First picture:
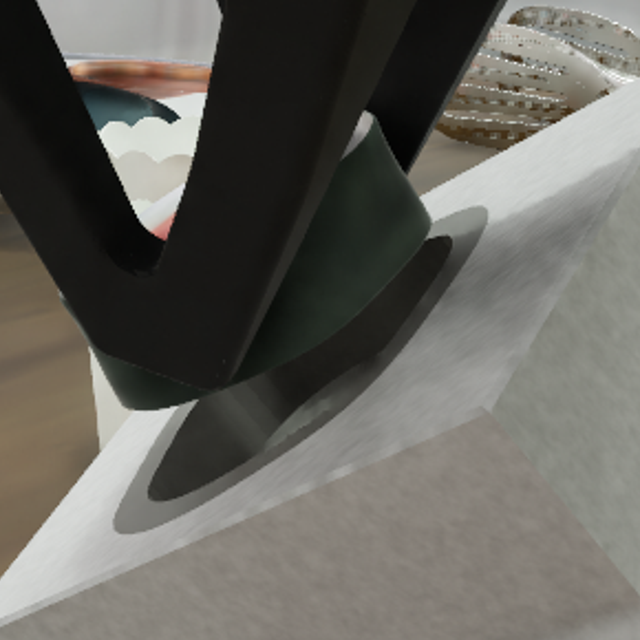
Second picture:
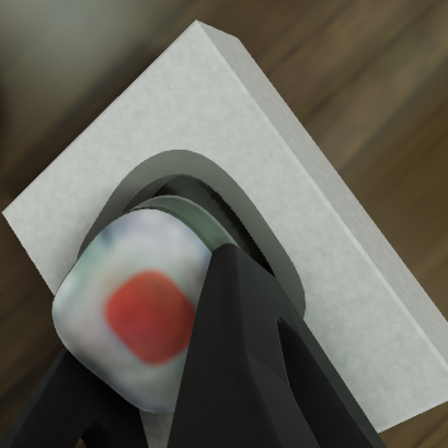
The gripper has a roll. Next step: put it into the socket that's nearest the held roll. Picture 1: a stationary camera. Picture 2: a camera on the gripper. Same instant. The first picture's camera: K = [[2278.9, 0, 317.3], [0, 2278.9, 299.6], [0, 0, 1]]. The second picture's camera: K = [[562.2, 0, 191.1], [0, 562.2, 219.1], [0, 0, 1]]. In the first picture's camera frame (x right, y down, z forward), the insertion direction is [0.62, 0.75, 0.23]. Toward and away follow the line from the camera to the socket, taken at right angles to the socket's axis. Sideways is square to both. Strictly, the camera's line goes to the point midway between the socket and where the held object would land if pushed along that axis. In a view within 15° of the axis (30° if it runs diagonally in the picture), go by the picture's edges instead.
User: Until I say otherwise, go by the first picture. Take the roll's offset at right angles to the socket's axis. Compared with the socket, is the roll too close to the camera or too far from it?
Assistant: Too close
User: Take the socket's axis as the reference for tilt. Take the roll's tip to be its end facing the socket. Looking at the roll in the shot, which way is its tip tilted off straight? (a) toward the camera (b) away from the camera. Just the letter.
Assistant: b
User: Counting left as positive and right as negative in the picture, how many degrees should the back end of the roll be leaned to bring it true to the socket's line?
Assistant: 10°
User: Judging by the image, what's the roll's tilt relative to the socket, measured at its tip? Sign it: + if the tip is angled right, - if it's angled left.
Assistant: -10°
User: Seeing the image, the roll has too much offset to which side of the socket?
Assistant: The right
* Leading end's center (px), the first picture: [277, 314]
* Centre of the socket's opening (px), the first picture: [296, 364]
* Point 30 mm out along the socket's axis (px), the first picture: [113, 145]
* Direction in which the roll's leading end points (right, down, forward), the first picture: [0.47, 0.84, 0.27]
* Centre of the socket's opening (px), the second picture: [179, 278]
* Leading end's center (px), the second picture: [174, 291]
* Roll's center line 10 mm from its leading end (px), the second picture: [157, 310]
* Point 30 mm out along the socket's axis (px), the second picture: [93, 323]
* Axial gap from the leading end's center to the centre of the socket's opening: 6 mm
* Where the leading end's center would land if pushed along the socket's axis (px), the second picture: [187, 284]
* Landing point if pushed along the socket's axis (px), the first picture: [310, 354]
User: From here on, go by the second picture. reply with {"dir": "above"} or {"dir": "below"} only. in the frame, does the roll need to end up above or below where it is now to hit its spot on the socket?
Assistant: {"dir": "above"}
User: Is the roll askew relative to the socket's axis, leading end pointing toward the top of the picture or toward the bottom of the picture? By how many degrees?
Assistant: 8° up
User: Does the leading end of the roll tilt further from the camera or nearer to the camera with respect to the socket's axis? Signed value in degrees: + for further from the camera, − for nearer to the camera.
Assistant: 6
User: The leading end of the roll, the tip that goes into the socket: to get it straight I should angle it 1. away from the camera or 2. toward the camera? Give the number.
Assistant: 2
